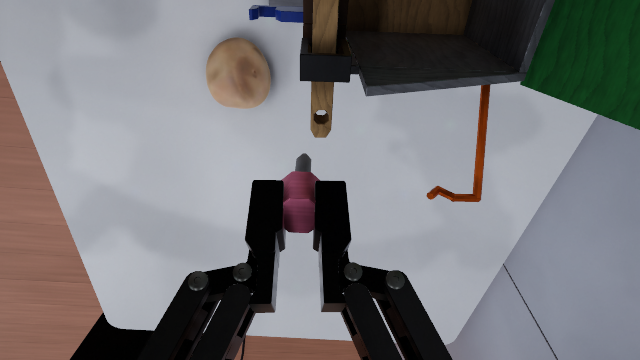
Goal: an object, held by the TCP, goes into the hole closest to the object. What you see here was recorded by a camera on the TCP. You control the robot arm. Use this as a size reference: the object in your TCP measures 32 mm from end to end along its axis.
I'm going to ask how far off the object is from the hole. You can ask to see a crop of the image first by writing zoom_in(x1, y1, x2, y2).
zoom_in(230, 70, 400, 240)
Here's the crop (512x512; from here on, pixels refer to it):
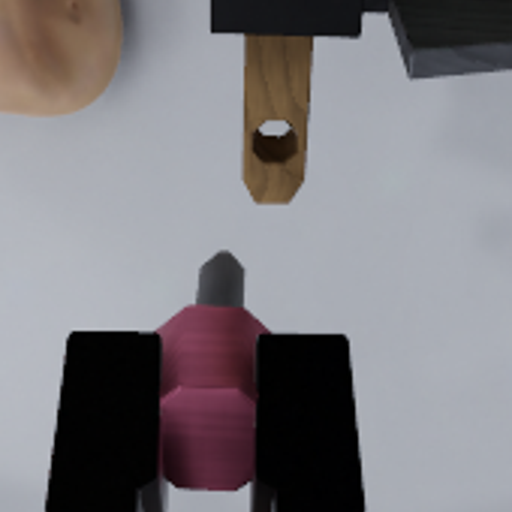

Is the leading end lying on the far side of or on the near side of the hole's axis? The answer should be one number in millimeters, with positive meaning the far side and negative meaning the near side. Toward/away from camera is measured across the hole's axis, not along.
-0.7
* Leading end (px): (224, 257)
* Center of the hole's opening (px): (275, 142)
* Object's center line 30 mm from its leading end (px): (208, 428)
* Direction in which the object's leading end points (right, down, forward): [0.01, -0.57, 0.82]
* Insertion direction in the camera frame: [-0.01, -0.58, 0.81]
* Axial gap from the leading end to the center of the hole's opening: 32.2 mm
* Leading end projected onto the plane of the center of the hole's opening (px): (229, 137)
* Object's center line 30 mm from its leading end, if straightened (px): (216, 430)
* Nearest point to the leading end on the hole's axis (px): (280, 263)
